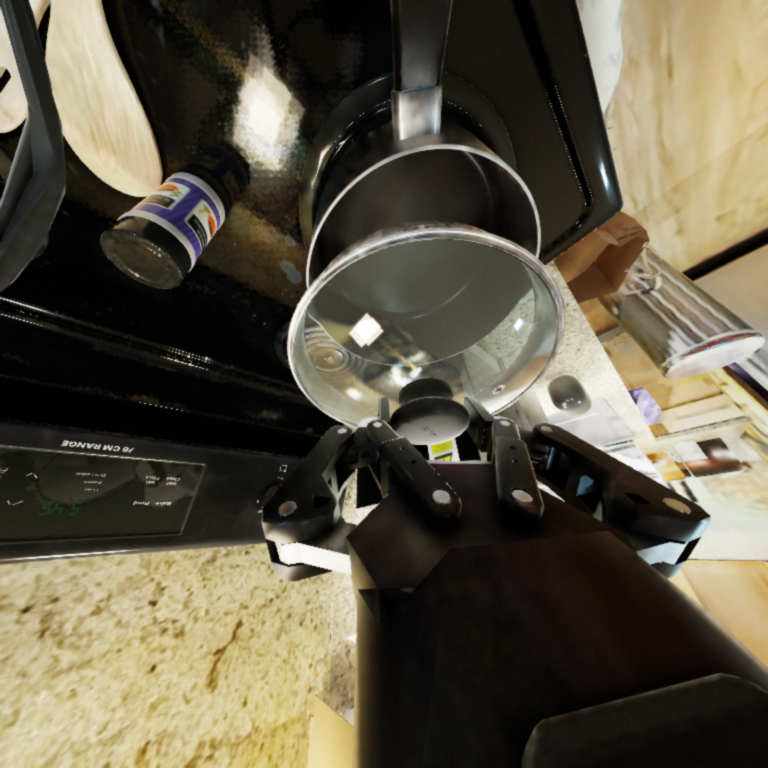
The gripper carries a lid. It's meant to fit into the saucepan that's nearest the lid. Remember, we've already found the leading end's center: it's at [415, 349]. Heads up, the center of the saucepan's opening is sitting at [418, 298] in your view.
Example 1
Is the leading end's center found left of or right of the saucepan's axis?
Left
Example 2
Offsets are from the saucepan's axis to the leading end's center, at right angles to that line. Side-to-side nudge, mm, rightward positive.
11.9 mm
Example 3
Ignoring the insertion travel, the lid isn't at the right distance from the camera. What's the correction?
Bring it closer to the camera.
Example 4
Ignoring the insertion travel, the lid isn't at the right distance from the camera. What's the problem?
It's too far from the camera.
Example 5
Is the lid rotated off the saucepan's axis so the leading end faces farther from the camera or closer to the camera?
Farther
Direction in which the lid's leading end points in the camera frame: [-0.01, -0.76, 0.65]
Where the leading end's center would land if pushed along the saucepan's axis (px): [409, 315]
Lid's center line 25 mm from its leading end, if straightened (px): [419, 371]
